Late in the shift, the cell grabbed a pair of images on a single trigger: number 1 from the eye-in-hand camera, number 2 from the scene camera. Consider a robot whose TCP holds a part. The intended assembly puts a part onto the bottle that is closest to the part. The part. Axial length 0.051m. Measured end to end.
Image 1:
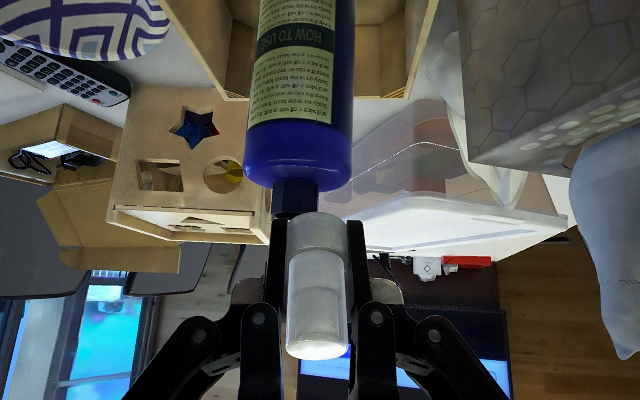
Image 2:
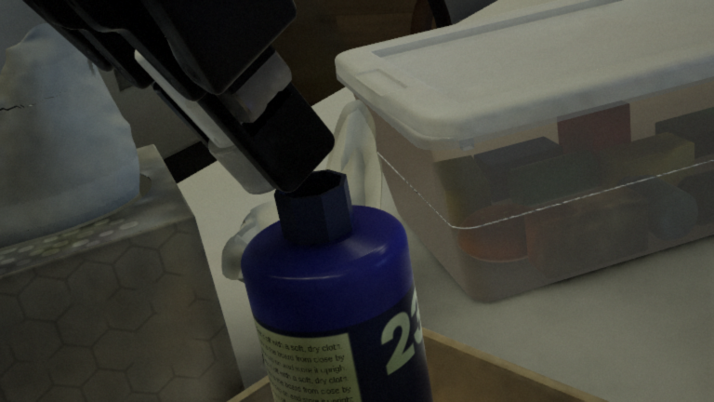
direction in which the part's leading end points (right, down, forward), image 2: [0.55, 0.64, 0.54]
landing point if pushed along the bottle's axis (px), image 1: (317, 216)
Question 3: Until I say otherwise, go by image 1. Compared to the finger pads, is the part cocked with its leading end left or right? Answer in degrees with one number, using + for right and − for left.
0
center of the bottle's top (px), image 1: (294, 216)
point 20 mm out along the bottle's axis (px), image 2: (296, 119)
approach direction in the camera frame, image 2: [0.17, 0.91, 0.39]
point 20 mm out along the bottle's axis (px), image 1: (292, 261)
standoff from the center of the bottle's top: 6.8 mm
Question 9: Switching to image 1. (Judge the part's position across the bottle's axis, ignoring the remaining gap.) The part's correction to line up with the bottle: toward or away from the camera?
Away
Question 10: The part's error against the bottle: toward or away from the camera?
Toward
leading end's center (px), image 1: (316, 231)
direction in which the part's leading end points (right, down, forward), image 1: [-0.01, -0.74, 0.67]
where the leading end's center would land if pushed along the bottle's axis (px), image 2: (285, 180)
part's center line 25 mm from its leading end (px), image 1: (316, 282)
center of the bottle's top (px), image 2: (310, 184)
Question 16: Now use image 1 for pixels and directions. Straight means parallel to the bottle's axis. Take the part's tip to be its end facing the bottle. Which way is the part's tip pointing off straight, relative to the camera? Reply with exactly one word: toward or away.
away
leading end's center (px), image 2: (280, 159)
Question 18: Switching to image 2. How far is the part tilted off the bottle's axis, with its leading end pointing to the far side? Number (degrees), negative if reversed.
12
